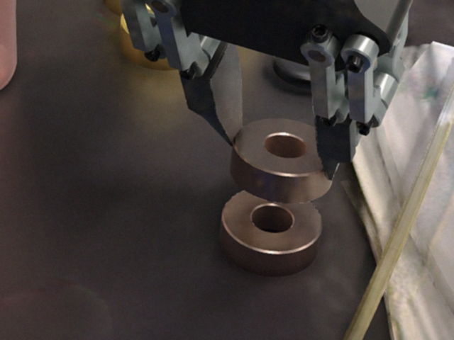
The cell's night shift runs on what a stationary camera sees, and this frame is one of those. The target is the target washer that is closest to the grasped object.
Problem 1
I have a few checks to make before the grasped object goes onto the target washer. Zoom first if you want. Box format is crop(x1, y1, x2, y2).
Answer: crop(150, 90, 340, 280)
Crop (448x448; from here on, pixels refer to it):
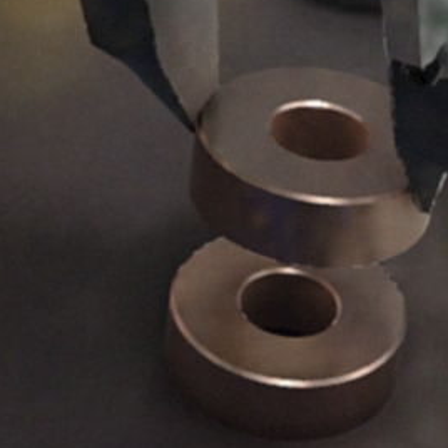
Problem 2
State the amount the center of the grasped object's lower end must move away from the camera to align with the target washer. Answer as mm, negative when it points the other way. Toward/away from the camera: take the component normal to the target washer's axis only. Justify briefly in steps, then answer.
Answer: Leading end at (308, 199), target washer at (289, 302)
Gap along the axis ≈ 19.8 mm
Pushed straight on, it lands at (295, 290)
Its miss has a component of 12.0 px away from the camera
Scale that way ≈ 3.91 px/mm
Offset = 12.0 / 3.91 = 3.1 mm
Final answer: -3.1
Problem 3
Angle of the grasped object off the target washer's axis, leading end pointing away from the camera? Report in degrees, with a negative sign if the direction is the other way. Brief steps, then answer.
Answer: Leading end at (308, 199)
10 mm back along its center line: (317, 148)
If it were straight, that would be at (315, 152)
The difference has a component of 3.5 px away from the camera
At about 3.82 px/mm, that's 3.5 / 3.82 = 0.9 mm
Its rear end leans asin(0.9 / 10) = 5° that way, so its leading end points towards the camera
Final answer: -5
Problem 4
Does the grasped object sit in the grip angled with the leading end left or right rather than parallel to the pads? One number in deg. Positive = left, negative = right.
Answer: 0
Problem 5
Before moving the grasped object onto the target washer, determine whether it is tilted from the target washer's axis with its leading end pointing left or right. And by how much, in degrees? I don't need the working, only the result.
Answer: 1 degree left
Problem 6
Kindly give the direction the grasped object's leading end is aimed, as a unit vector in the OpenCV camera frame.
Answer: [-0.11, 0.82, 0.56]
